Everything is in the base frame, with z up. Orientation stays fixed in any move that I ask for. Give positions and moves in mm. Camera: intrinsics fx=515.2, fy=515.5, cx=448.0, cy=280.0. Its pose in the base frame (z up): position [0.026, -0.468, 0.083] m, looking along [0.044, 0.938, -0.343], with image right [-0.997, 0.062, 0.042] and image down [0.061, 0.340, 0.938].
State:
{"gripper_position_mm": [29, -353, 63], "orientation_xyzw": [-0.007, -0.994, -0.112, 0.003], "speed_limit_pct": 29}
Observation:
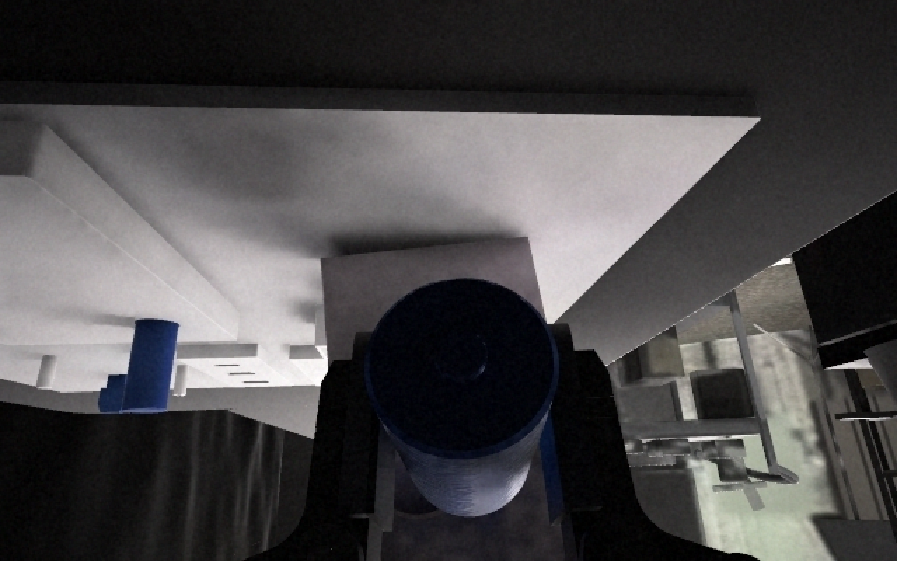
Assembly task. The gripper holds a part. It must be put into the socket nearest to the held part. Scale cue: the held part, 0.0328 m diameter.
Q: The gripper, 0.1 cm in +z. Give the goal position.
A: [29, -353, 64]
